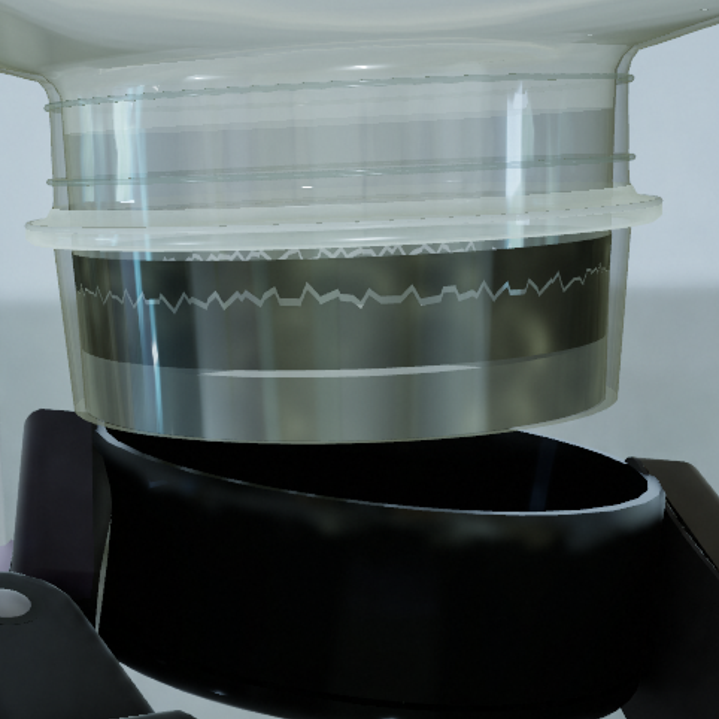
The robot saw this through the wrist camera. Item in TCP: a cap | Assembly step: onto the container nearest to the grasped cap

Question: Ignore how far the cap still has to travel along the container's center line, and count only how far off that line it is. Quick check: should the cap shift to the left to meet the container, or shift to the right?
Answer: It should shift to the left.
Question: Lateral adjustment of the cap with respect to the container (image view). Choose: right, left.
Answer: Left
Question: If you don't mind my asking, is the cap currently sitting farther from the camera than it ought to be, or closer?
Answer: farther
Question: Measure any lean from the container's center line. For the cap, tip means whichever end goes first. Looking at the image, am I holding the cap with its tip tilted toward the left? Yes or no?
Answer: No
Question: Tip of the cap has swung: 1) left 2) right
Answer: 2
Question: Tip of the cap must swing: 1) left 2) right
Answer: 1
